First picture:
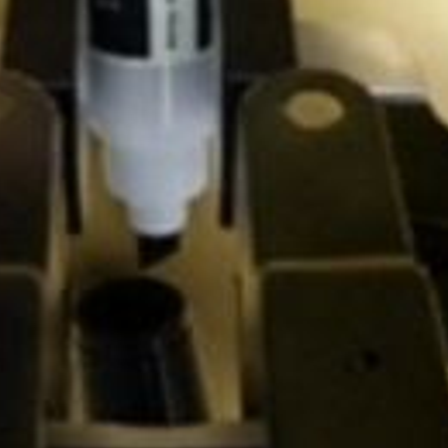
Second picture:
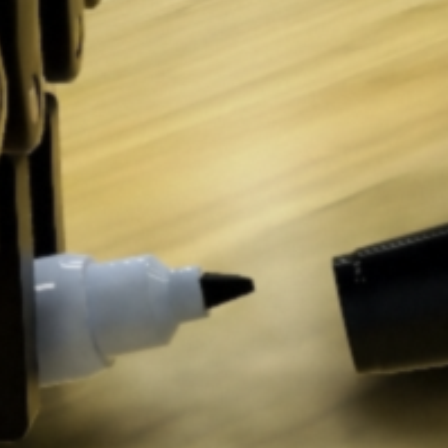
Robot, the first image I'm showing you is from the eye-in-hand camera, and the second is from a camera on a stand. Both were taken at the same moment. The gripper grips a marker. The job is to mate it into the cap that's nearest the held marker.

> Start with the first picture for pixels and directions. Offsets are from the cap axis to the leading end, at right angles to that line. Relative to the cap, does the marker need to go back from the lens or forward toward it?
Back from the lens, 5.6 mm.
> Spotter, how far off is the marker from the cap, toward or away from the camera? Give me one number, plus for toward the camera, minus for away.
+5.6 mm
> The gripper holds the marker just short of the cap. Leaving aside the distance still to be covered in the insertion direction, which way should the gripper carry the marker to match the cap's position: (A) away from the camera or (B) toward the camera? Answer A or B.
A
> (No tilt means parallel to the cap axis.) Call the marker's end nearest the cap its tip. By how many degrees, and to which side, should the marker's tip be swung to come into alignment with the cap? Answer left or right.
5 degrees, right
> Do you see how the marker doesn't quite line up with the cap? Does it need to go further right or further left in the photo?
It needs to go further left.
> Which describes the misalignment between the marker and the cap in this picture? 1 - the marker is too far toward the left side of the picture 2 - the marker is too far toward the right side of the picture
2
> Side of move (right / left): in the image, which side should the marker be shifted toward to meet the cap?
Left
